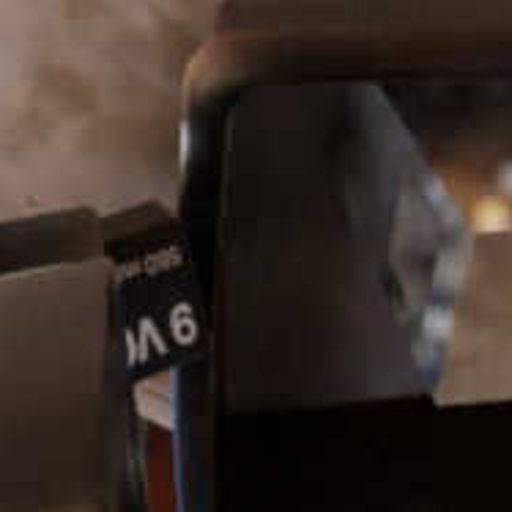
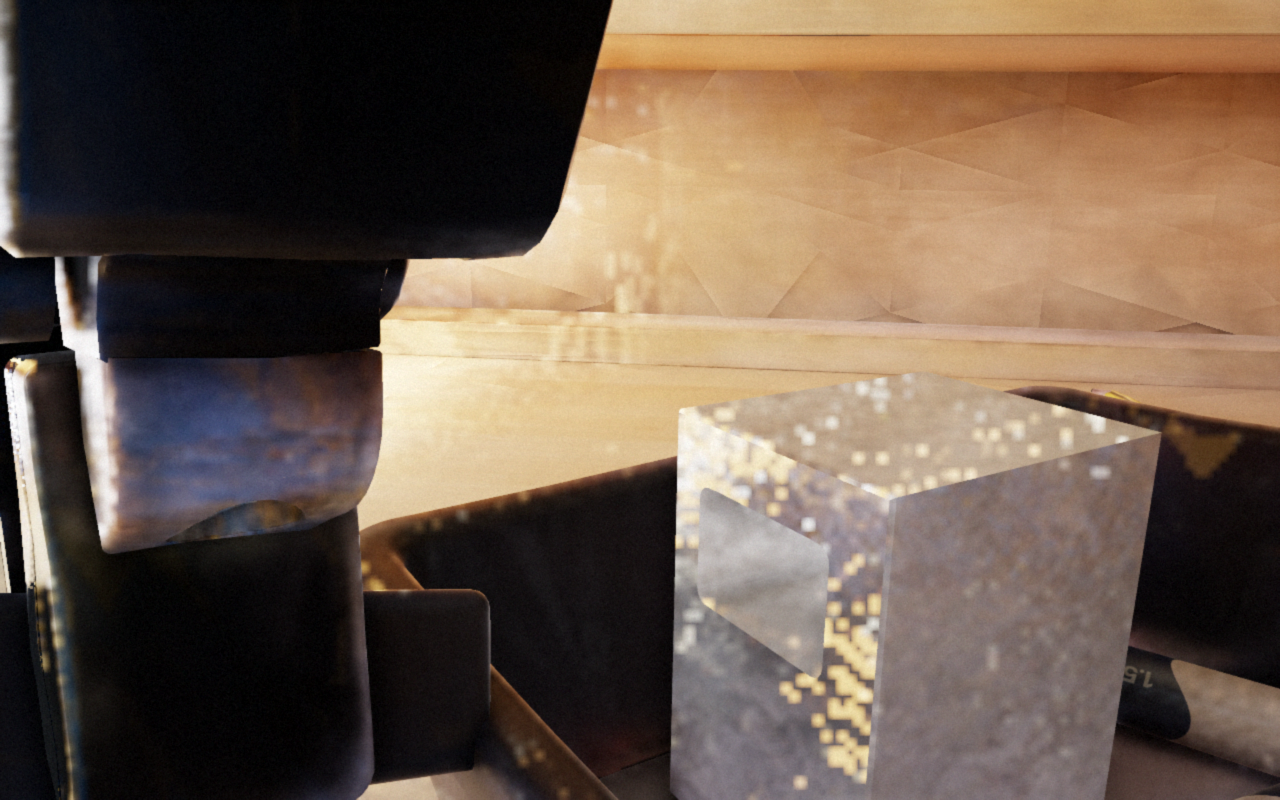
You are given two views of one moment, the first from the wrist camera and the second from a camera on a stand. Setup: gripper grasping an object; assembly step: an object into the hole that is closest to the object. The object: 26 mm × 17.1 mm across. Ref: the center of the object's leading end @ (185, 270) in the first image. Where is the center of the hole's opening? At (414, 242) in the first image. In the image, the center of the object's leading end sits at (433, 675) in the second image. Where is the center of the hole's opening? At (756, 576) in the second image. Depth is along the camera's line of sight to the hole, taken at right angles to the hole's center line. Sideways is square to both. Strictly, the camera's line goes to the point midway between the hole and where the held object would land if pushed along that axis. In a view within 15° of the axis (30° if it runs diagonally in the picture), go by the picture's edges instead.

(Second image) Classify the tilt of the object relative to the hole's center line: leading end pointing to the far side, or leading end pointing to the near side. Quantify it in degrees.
13° to the far side
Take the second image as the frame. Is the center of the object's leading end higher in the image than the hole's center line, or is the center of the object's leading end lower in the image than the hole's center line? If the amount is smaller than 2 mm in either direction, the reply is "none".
none
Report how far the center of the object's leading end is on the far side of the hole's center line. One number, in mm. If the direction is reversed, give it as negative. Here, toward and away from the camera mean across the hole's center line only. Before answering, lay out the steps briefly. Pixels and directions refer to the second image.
The second image: leading end at (433, 675), hole at (756, 576)
The first image: leading end at (185, 270), hole at (414, 242)
Let g be the gap along the axis, d the offset away from the second image's camera, and s the offset downward in the second image
s ≈ 1.0 mm
In the second image it looks 36.1 mm out along the axis: 0.82 g + 0.58 d = 36.1
In the first image it looks 2.3 mm across the axis (down is positive): -0.97 d - 0.24 s = 2.3
Solving: g = 45.9 mm, d = -2.6 mm
Final answer: -2.6
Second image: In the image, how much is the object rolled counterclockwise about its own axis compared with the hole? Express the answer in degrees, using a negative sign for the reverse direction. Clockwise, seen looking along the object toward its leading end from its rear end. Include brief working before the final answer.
Across its leading end, its midline runs from (432, 758) to (433, 595)
Matched to the hole, that would run from (416, 748) to (449, 600)
So it's rolled about 24° counterclockwise
Final answer: 24
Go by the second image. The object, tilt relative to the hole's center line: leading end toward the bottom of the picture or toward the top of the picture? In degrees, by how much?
10° down
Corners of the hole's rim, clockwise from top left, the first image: (406, 158), (444, 222), (422, 329), (388, 259)
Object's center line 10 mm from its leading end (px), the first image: (137, 289)
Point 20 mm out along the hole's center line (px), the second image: (628, 611)
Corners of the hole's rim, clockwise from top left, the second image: (700, 483), (830, 549), (821, 684), (696, 598)
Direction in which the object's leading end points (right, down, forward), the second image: [0.76, 0.12, 0.64]
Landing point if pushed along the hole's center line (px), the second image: (769, 580)
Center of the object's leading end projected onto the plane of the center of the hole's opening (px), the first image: (413, 254)
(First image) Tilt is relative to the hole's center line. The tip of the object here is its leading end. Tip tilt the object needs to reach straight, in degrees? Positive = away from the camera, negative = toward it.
-7°
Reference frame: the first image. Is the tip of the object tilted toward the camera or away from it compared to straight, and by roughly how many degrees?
Away from the camera, 7°
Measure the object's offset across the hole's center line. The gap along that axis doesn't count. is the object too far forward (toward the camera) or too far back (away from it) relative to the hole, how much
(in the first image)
too far back, 1.6 mm
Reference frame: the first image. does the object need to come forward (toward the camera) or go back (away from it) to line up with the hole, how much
forward, 1.6 mm
